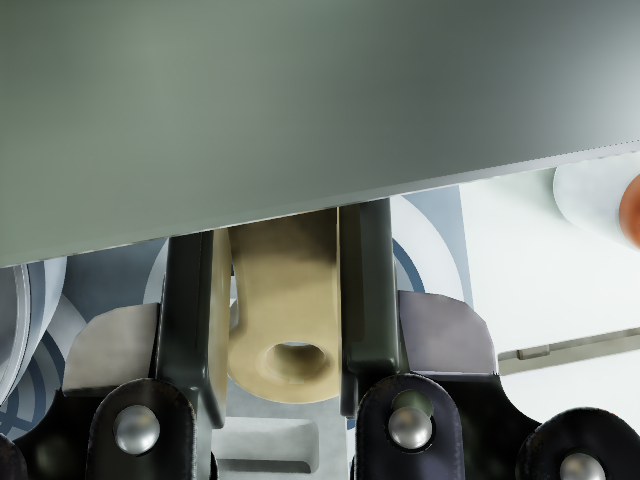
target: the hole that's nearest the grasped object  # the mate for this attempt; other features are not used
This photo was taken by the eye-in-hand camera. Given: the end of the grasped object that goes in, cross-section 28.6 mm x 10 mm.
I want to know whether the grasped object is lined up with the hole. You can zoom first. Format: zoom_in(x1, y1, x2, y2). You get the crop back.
zoom_in(140, 100, 520, 480)
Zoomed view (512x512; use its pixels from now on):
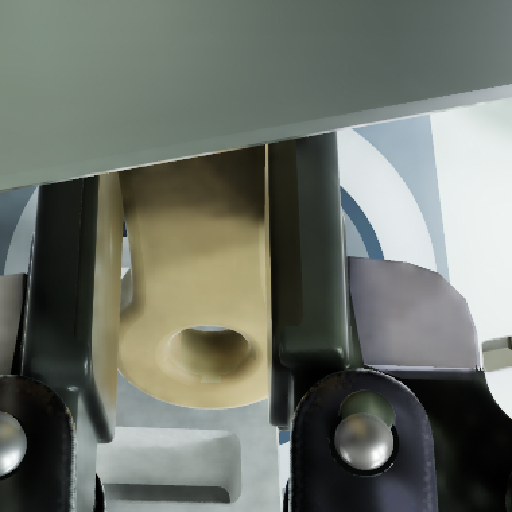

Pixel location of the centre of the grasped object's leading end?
[214, 386]

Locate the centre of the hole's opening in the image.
[148, 463]

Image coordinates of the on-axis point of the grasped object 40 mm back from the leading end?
[199, 201]

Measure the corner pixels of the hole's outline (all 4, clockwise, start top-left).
[58, 424], [240, 431], [242, 503], [48, 498]

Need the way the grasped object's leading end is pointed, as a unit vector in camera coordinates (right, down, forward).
[0.03, 0.72, 0.69]

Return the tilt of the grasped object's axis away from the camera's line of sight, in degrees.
35.2°

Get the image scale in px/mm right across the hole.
5.6

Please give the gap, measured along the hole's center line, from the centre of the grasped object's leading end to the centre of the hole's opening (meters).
0.031 m

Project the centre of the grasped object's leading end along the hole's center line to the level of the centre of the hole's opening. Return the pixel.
[199, 492]

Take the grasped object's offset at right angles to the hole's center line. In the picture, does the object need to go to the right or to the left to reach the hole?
It needs to go to the left.

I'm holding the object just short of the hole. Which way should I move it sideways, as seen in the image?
Left.

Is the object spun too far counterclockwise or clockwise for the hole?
Clockwise

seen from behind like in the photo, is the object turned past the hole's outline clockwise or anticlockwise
clockwise

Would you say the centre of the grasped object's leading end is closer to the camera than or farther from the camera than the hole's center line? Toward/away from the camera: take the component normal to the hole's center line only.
Closer

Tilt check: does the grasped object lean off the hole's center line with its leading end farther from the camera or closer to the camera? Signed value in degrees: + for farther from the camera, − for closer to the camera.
0.6

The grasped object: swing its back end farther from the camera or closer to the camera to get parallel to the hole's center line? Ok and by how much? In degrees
Farther, 0.6°
